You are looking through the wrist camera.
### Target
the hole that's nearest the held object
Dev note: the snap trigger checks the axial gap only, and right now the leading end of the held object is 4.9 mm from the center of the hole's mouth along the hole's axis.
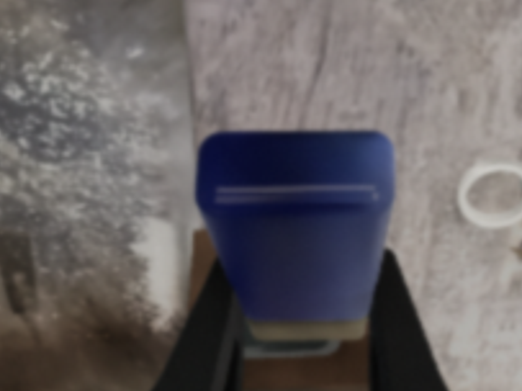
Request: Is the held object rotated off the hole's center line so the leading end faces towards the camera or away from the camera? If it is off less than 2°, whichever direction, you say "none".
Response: Away
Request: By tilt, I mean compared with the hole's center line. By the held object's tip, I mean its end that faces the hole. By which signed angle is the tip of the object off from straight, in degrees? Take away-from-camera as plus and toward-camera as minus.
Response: +13.5°
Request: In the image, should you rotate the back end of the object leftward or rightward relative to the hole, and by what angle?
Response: Leftward, 1.9°
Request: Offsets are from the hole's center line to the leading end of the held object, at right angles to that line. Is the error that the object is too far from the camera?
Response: No
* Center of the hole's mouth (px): [271, 326]
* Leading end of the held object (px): [308, 316]
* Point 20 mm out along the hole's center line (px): [257, 283]
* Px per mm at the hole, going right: 4.6
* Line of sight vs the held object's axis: 13.2°
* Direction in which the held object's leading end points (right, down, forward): [0.02, 0.38, 0.93]
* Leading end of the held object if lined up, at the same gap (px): [268, 316]
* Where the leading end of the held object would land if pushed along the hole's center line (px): [311, 326]
